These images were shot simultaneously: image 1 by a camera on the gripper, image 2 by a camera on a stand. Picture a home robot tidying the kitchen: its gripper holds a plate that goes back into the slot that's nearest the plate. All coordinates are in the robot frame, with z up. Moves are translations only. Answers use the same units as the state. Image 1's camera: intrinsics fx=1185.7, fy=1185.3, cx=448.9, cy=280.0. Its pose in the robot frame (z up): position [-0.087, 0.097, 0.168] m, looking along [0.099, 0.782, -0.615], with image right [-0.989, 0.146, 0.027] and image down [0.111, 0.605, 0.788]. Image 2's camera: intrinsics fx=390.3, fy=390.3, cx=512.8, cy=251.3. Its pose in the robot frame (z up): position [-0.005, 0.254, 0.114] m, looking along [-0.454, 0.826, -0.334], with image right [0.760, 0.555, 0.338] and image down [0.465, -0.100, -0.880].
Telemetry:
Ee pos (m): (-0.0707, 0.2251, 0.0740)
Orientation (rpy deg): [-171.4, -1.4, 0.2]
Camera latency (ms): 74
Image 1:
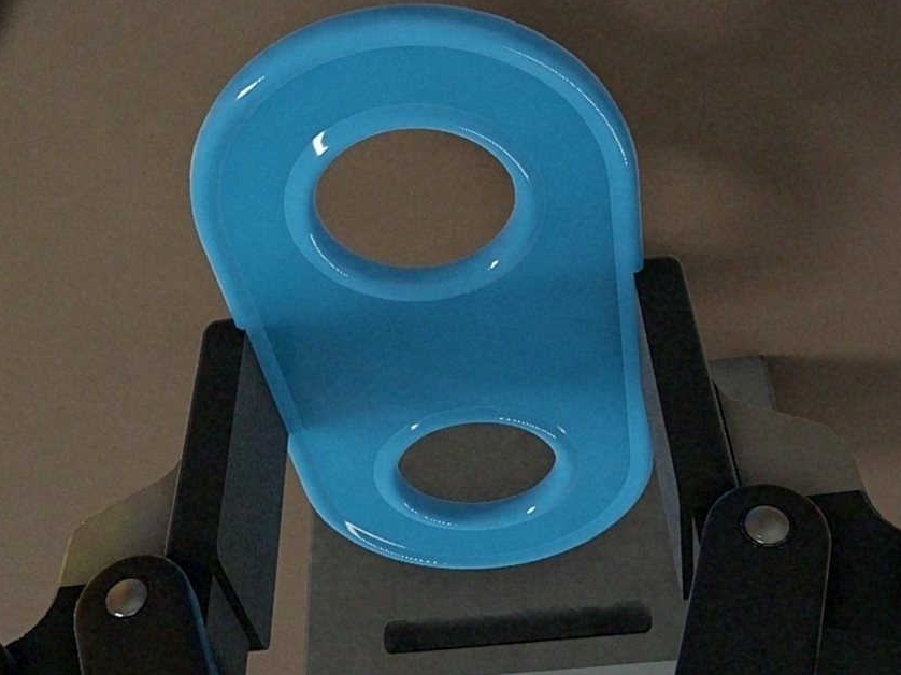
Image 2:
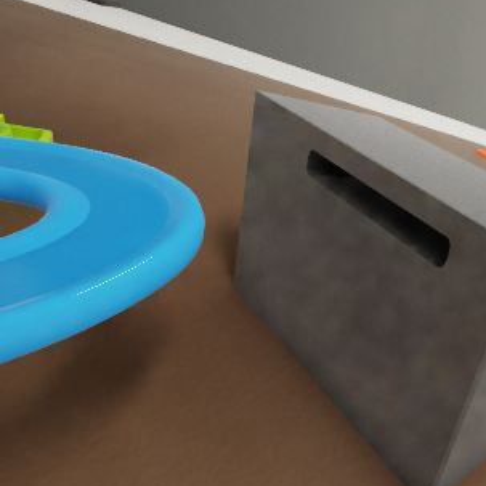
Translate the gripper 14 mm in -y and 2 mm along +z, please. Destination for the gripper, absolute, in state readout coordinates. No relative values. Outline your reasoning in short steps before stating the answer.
Now at (-0.0707, 0.2251, 0.0740)
Move by (0.0000, -0.0140, 0.0020)
x: -0.0707 + 0.0000 = -0.0707
y: 0.2251 - 0.0140 = 0.2111
z: 0.0740 + 0.0020 = 0.0760
Final answer: (-0.0707, 0.2111, 0.0760)
